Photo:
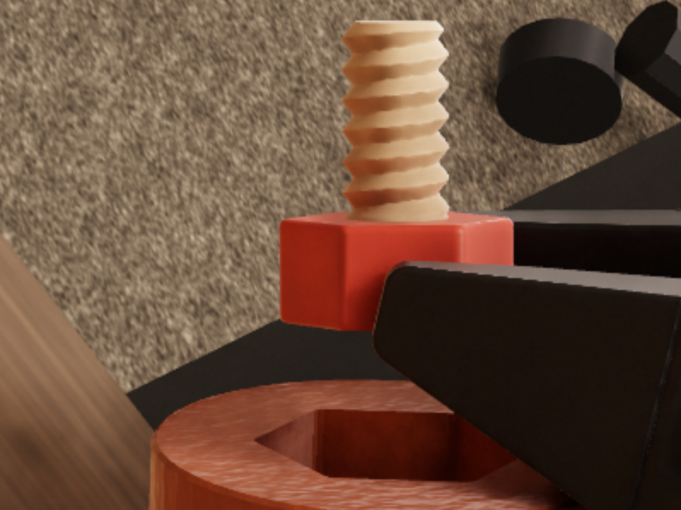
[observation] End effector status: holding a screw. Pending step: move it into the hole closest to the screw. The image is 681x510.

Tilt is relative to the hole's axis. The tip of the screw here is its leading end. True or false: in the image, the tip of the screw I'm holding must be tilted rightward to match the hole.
False
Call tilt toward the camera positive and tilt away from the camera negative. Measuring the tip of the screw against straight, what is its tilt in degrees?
+10°
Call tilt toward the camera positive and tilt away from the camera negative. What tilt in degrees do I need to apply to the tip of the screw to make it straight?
-10°
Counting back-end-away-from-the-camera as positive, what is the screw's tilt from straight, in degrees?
10 degrees
